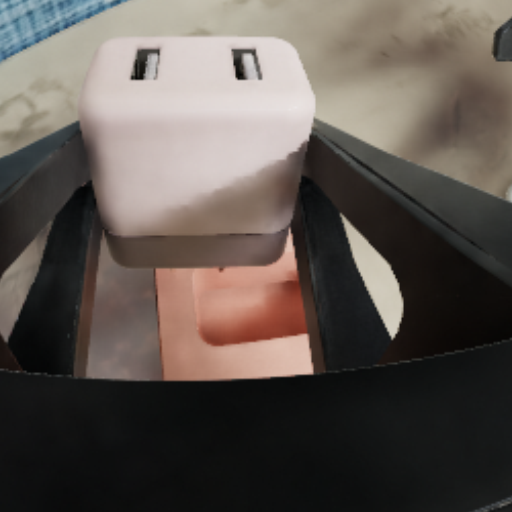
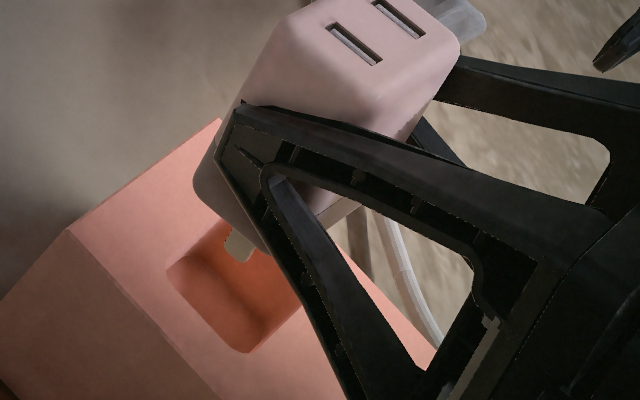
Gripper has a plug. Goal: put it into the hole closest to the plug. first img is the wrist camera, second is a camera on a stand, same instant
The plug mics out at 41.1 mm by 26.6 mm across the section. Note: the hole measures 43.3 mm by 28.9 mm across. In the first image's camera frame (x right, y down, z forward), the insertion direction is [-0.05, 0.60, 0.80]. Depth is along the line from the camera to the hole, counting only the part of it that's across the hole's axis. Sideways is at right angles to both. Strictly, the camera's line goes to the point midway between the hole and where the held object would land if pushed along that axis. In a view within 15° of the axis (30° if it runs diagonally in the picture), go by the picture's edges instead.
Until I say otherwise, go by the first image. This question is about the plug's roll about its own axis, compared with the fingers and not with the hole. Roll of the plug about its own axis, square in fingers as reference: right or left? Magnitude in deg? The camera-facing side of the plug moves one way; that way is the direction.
Right, 1°
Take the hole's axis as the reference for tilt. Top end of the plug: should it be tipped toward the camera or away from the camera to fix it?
toward
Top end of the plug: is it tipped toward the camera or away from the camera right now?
away
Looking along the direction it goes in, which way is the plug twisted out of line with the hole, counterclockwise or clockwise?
It's twisted 4° clockwise out of line.
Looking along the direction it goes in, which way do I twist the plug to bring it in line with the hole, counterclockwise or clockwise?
Twist it 4° counterclockwise.
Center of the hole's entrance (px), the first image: (262,296)
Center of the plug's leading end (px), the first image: (197,265)
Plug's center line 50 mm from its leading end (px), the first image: (195,114)
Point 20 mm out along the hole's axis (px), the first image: (269,273)
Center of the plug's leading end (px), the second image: (249,245)
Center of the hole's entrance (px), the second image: (248,271)
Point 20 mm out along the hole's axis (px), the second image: (295,225)
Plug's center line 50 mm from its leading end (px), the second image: (350,74)
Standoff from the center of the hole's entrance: 24 mm
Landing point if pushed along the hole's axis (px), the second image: (193,300)
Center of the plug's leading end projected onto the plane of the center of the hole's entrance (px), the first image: (199,293)
